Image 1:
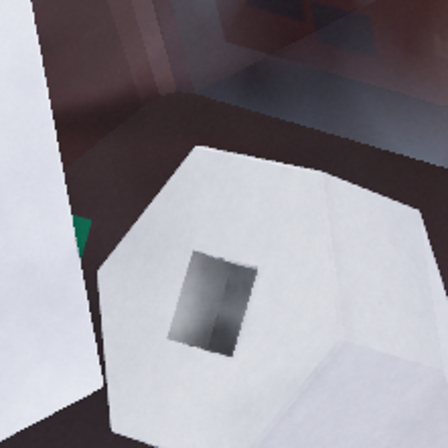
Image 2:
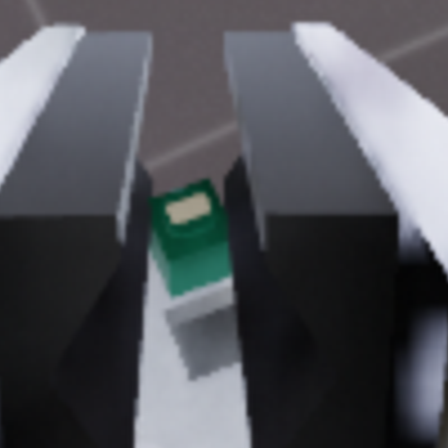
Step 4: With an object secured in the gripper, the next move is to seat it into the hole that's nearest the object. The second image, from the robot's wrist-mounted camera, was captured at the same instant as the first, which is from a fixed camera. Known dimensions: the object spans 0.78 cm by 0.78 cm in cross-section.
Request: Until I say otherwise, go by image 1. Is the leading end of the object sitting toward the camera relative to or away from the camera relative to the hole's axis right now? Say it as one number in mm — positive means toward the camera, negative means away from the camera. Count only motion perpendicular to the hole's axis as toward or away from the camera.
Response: 3
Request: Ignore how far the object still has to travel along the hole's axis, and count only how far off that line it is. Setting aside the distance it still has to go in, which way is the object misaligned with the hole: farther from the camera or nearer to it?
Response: Nearer
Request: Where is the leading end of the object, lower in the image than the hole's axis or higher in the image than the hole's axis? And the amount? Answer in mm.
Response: Higher, 1 mm
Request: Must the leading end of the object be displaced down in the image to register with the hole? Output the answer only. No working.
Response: Yes
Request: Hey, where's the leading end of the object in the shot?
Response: (57, 250)
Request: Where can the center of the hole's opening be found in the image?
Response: (212, 303)
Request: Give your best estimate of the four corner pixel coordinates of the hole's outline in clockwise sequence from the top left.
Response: (192, 250), (258, 266), (231, 358), (166, 339)
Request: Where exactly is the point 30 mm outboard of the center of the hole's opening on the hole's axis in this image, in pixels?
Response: (22, 246)
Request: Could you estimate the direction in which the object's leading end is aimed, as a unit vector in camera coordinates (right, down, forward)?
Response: [0.61, 0.22, 0.76]
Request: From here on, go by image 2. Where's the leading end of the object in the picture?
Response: (190, 257)
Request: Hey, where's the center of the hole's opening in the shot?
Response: (213, 331)
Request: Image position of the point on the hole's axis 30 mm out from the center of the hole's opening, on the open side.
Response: (210, 236)
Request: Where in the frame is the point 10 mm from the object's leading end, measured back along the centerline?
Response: (189, 216)
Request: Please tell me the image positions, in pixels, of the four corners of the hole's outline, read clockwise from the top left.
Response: (162, 310), (235, 283), (266, 352), (191, 381)
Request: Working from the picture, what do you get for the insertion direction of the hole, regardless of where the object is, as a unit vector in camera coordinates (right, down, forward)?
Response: [0.02, 0.29, 0.96]
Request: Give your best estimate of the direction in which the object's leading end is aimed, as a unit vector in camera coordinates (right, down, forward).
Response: [0.00, 0.31, 0.95]
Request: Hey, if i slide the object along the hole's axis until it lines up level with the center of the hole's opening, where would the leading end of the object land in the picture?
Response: (196, 342)
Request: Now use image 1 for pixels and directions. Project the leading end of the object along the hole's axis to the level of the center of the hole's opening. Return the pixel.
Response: (230, 303)
